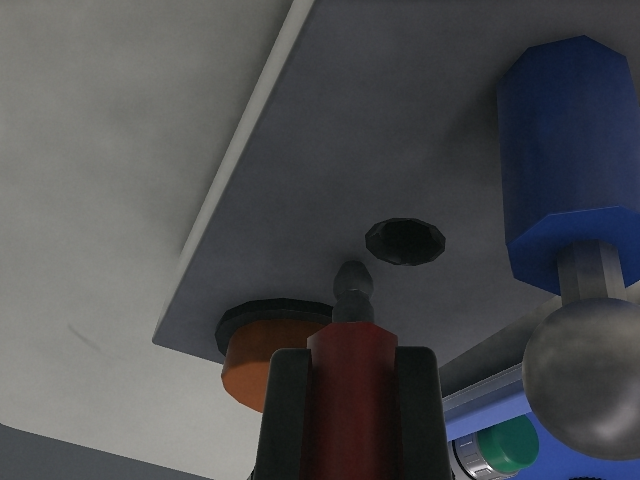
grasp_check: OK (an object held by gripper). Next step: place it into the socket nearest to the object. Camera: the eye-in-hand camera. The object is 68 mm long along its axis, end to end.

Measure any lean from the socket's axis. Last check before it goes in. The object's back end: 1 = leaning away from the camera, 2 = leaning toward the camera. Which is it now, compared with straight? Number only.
2
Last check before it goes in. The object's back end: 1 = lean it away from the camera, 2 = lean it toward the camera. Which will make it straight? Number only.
1
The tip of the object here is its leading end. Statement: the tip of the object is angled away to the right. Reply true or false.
false
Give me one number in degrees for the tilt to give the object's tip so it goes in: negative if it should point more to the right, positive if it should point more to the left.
-6°
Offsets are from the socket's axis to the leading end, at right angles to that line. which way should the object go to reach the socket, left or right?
right
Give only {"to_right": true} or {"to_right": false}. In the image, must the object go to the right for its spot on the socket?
{"to_right": true}
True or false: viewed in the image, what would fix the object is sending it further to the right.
True
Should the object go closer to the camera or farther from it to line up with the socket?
Closer
